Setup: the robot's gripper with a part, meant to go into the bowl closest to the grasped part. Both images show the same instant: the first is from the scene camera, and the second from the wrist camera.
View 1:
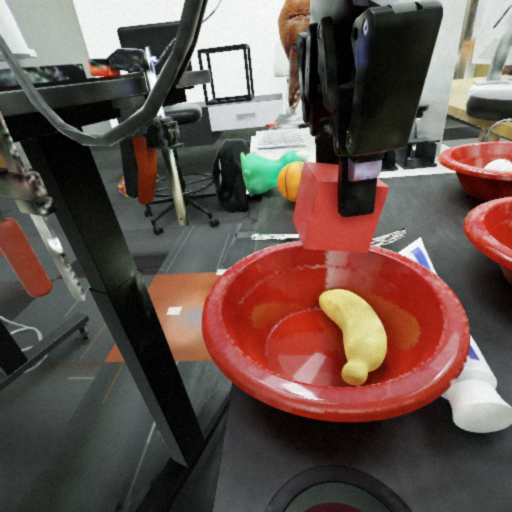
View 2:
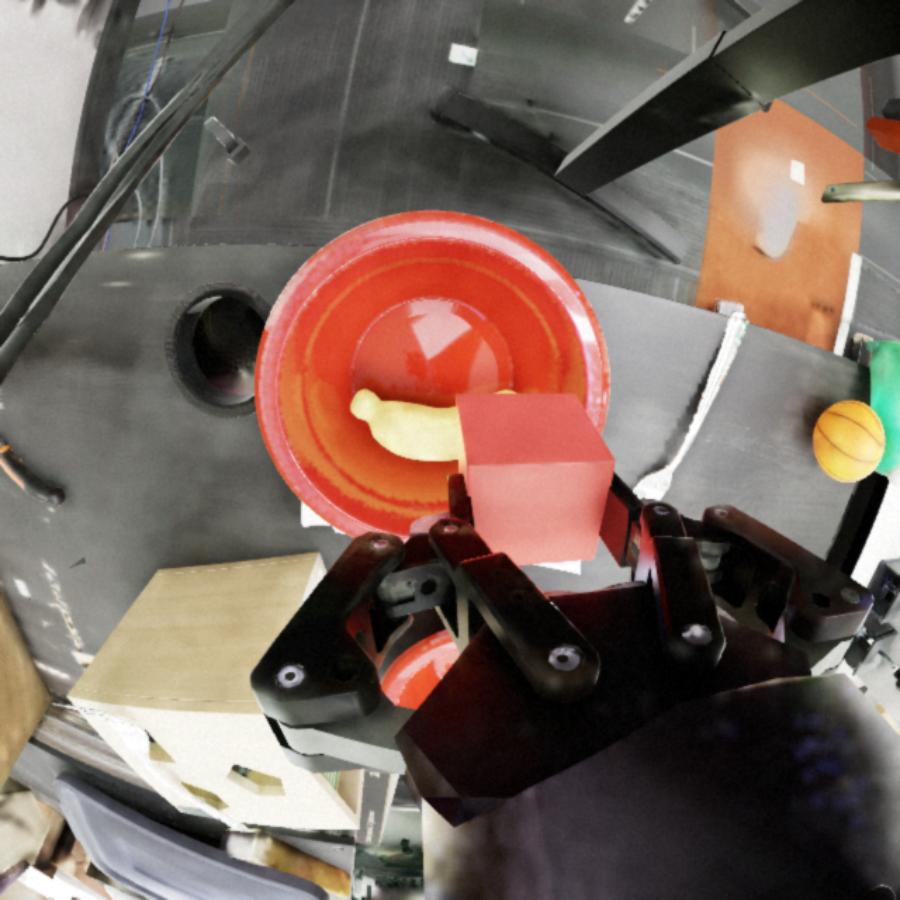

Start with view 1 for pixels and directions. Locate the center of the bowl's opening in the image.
(326, 296)
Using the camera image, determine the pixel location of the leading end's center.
(327, 235)
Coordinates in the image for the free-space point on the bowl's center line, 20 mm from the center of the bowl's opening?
(326, 272)
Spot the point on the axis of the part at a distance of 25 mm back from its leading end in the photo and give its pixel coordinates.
(336, 204)
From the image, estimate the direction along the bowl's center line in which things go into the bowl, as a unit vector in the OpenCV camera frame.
[0.10, 0.85, 0.51]
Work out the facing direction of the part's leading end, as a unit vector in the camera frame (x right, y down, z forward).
[-0.14, 0.86, 0.49]
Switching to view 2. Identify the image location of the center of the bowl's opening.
(432, 403)
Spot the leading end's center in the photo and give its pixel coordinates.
(514, 441)
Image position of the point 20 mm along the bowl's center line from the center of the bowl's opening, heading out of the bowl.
(433, 416)
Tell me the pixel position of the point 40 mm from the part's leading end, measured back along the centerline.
(533, 505)
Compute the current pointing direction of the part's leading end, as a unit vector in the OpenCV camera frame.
[-0.05, -0.58, 0.82]
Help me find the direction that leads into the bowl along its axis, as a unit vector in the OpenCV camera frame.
[-0.05, -0.36, 0.93]
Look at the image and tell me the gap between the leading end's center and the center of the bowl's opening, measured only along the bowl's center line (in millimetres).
29.7 mm
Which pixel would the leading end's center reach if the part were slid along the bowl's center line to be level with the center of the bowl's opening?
(503, 420)
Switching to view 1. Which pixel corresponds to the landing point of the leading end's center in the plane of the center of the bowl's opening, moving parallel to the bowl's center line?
(326, 268)
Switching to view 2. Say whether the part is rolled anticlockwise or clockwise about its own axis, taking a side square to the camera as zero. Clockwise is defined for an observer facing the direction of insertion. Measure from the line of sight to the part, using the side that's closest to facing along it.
Clockwise
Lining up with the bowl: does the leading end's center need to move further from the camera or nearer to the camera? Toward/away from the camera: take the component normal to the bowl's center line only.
Nearer
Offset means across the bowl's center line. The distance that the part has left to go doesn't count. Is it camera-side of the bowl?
No.
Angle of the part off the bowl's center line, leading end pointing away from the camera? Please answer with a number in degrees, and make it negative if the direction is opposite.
-13
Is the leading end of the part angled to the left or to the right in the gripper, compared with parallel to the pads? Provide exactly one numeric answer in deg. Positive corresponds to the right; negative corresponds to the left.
0
